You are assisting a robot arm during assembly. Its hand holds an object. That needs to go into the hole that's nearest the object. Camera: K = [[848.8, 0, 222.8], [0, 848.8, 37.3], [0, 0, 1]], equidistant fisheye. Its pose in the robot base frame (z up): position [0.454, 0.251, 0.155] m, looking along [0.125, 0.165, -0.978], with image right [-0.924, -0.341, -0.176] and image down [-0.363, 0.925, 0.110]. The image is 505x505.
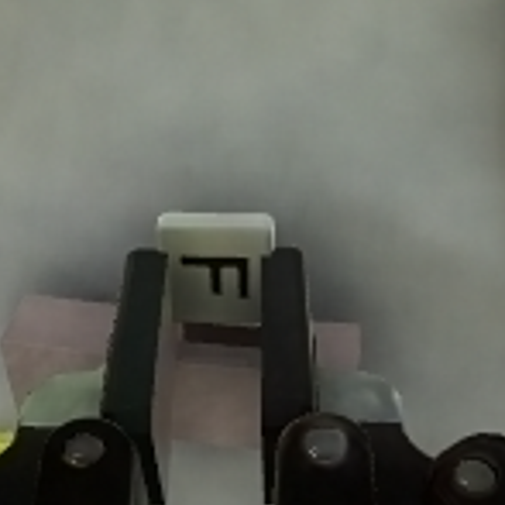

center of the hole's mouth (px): (232, 335)
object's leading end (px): (217, 318)
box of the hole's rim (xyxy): [175, 320, 288, 350]
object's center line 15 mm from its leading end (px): (215, 242)
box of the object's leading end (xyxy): [162, 309, 273, 327]
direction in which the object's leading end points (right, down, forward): [0.03, 0.97, 0.23]
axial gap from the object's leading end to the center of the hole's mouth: 9.4 mm
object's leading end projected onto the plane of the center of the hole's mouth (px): (219, 357)
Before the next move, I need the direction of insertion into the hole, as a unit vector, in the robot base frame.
[-0.32, 0.91, -0.27]
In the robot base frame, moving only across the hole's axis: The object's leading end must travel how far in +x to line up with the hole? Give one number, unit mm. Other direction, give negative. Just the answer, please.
-0.6
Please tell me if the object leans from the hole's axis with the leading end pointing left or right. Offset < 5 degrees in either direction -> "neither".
neither
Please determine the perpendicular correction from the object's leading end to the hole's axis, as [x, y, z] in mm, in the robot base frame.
[-0.6, -2.0, -6.0]
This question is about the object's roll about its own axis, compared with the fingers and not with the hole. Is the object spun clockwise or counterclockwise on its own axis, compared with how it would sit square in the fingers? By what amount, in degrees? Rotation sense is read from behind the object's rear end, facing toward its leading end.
clockwise, 5 degrees
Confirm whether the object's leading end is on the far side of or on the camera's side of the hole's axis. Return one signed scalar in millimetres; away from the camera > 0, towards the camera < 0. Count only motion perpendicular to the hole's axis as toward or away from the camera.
-5.9
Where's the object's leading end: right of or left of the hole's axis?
left
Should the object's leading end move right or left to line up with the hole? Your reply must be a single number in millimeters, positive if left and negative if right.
-2.4
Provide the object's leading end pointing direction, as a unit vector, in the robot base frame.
[-0.35, 0.93, -0.13]
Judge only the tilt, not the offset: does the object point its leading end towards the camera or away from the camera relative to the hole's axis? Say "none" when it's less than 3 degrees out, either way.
towards
